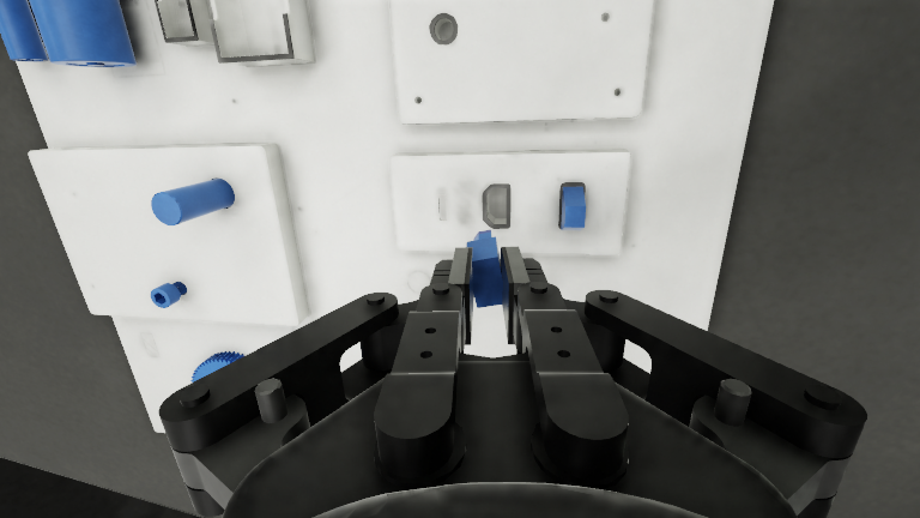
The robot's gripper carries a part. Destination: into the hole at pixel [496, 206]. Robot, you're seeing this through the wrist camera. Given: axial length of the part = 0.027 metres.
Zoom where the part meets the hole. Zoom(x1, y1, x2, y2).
zoom(410, 150, 590, 330)
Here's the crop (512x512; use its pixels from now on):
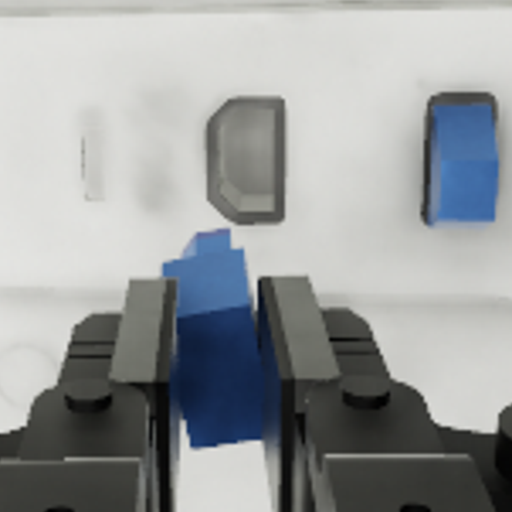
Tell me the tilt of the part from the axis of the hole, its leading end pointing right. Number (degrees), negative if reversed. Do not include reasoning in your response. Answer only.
-9.6
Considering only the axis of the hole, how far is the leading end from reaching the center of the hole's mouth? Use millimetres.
Hard to tell when looking along the axis: probably 22 to 44 mm. A side view would settle it.
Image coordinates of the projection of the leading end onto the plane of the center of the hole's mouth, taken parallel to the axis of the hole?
[235, 218]
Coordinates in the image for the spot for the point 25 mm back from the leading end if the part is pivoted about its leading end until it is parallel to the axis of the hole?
[194, 345]
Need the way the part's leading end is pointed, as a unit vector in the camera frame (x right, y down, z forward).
[0.03, -0.49, 0.87]
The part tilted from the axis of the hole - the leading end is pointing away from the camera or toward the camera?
Toward
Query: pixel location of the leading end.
[214, 283]
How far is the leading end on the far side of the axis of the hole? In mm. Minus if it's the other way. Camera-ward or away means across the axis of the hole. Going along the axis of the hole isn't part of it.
11
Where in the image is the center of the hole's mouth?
[245, 161]
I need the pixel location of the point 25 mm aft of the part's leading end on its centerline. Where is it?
[218, 370]
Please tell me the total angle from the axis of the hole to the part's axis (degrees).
11.3°
